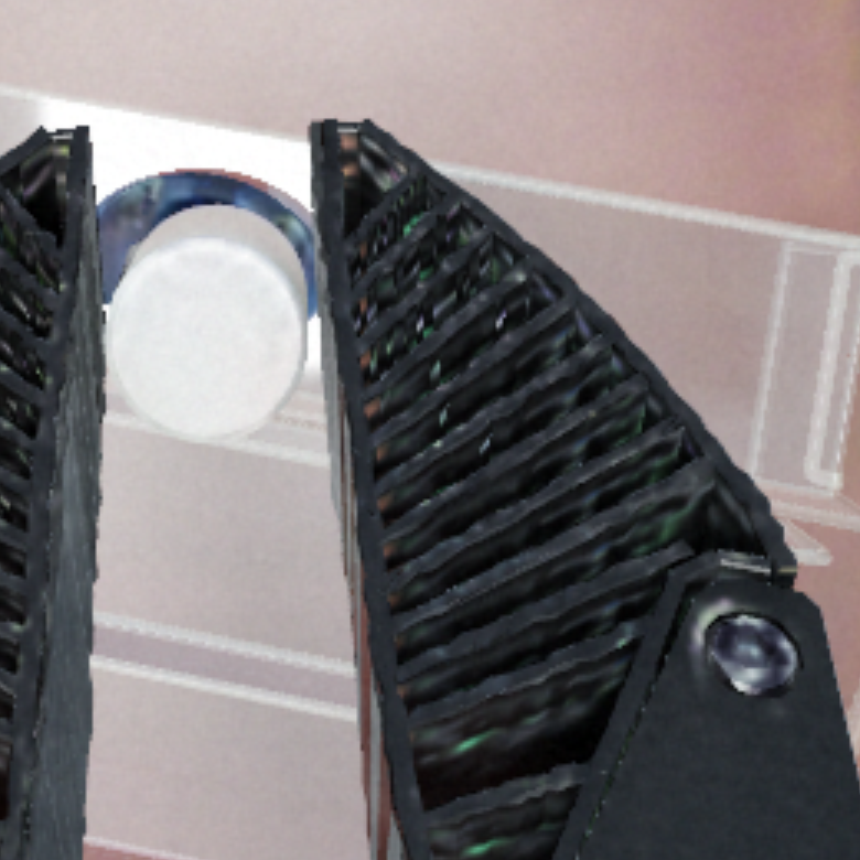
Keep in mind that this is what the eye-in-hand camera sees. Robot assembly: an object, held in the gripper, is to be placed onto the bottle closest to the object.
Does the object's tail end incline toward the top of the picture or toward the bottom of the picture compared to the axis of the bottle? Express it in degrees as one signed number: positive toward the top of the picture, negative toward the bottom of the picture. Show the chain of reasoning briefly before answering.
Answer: Leading end at (216,294)
30 mm back along its center line: (210,323)
If it were straight, that would be at (199,324)
The difference has a component of 1.0 px toward the top of the picture
At about 12.61 px/mm, that's 1.0 / 12.61 = 0.1 mm
Its tail end leans asin(0.1 / 30) = 0° that way
Answer: 0

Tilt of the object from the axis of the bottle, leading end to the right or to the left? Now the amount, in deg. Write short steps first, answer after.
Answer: Leading end at (216,294)
30 mm back along its center line: (210,323)
If it were straight, that would be at (199,324)
The difference has a component of 10.5 px to the right
At about 12.5 px/mm, that's 10.5 / 12.5 = 0.8 mm
Its tail end leans asin(0.8 / 30) = 2° that way, so its leading end points to the left
Answer: Left, 2°

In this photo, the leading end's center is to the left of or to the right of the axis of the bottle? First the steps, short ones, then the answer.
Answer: Leading end at (216,294), bottle at (179,289)
Gap along the axis ≈ 5.1 mm
Pushed straight on, it lands at (218,290)
Its miss has a component of 38.8 px to the right
Scale that way ≈ 10.03 px/mm
Offset = 38.8 / 10.03 = 3.9 mm
Answer: Right
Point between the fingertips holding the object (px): (205,226)
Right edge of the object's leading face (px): (306,295)
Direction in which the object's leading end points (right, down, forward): [0.04, 0.06, 1.00]
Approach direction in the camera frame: [0.06, 0.06, 1.00]
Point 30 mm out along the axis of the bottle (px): (156,317)
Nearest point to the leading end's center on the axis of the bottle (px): (176,293)
